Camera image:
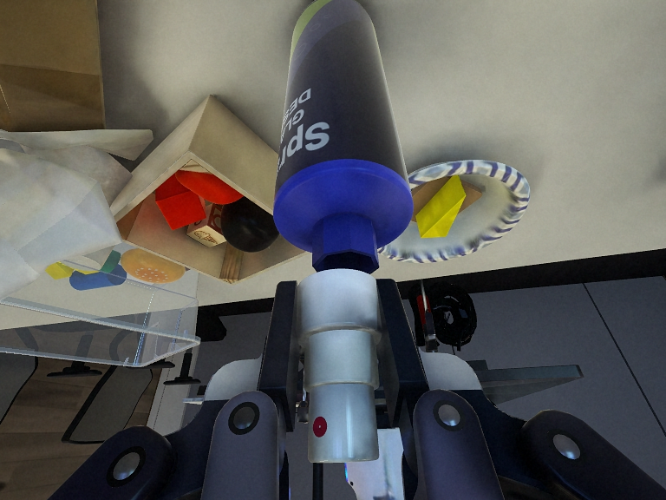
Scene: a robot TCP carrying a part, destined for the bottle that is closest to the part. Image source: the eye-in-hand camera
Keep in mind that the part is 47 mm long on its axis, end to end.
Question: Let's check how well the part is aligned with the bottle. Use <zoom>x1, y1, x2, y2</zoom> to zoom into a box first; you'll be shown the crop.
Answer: <zoom>100, 160, 440, 500</zoom>
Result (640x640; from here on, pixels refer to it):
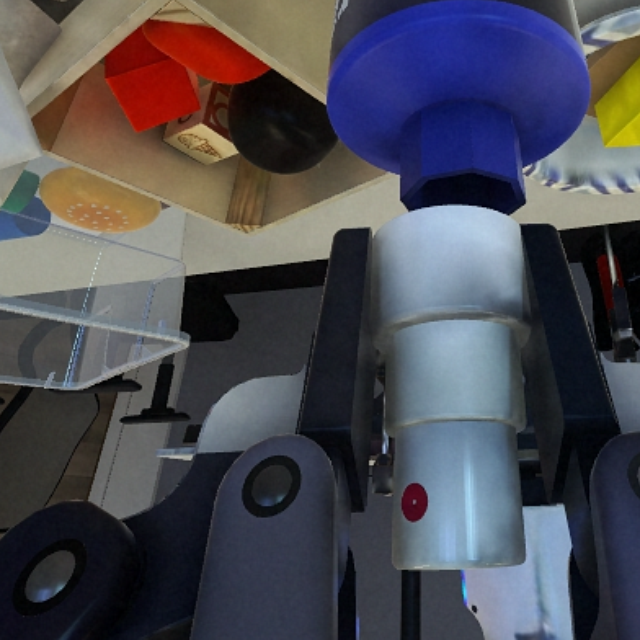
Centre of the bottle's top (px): (464,202)
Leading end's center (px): (448,242)
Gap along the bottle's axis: 5 mm
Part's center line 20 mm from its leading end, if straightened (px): (452,357)
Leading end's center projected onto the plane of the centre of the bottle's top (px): (447,218)

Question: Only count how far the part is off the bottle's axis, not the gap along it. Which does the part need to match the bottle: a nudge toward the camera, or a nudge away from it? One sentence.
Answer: It needs a nudge toward the camera.

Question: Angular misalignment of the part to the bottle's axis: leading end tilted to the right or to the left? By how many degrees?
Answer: 1° left

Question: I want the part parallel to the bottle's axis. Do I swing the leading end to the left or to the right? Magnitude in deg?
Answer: 1° right

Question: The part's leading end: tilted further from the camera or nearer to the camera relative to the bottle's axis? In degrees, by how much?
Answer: 2° further

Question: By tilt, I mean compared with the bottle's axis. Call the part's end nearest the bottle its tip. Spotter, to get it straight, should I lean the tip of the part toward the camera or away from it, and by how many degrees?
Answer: Toward the camera, 2°
